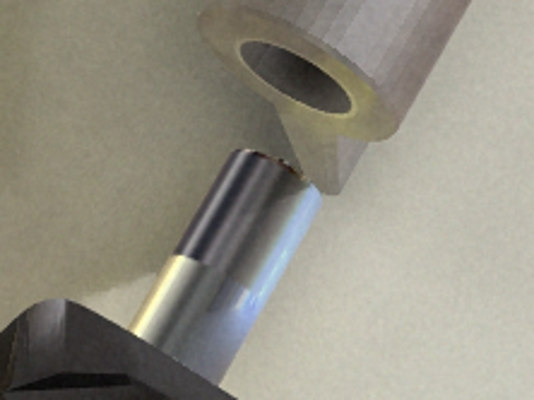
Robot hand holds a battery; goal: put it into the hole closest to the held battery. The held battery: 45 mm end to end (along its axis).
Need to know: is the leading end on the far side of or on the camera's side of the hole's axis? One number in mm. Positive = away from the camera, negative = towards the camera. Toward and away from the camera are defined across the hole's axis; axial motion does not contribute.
8
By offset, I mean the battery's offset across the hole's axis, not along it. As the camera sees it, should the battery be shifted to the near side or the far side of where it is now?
the near side
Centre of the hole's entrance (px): (294, 77)
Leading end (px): (282, 164)
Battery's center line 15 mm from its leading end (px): (203, 301)
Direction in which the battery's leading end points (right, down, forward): [0.47, -0.83, 0.31]
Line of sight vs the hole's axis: 72°
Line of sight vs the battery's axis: 74°
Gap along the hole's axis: 5 mm
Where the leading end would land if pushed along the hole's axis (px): (310, 118)
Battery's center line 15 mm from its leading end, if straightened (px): (201, 300)
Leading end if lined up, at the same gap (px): (265, 126)
